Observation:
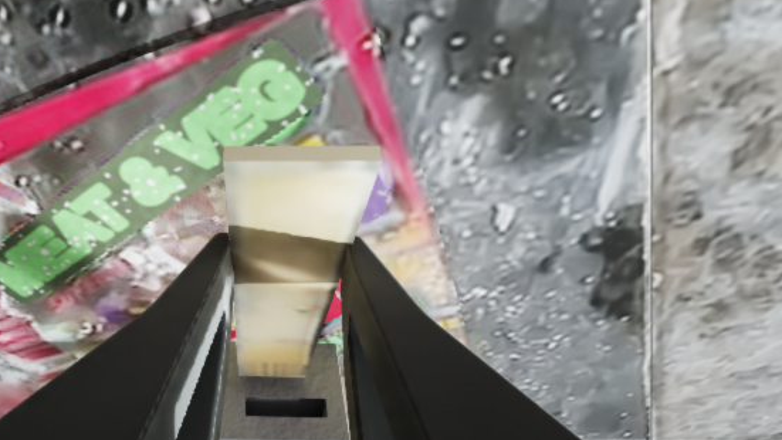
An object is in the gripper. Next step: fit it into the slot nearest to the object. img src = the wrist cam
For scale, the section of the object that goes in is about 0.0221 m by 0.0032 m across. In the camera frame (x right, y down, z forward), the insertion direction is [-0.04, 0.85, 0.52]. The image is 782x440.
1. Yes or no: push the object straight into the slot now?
No. Swing the object's tail end 25 degrees away from the camera, pivoting on its leading end. Shift the object 6 mm right and 11 mm toward the camera. Then push it straight in.
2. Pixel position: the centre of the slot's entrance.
(286, 407)
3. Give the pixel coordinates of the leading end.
(271, 372)
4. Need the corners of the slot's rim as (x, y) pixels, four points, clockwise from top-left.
(245, 396), (325, 398), (327, 417), (245, 416)
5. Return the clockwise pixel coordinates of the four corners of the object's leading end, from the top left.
(238, 366), (305, 368), (305, 378), (238, 376)
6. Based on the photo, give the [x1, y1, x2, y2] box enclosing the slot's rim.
[245, 396, 327, 417]
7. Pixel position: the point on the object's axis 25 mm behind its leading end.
(274, 351)
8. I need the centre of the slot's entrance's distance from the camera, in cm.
19.8 cm
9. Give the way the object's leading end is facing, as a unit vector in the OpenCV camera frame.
[-0.01, 0.56, 0.83]
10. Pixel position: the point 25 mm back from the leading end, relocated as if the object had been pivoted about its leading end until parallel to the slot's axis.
(276, 319)
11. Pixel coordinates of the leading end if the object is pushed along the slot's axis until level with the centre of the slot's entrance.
(271, 375)
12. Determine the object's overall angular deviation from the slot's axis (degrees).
25
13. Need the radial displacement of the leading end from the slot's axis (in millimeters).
12
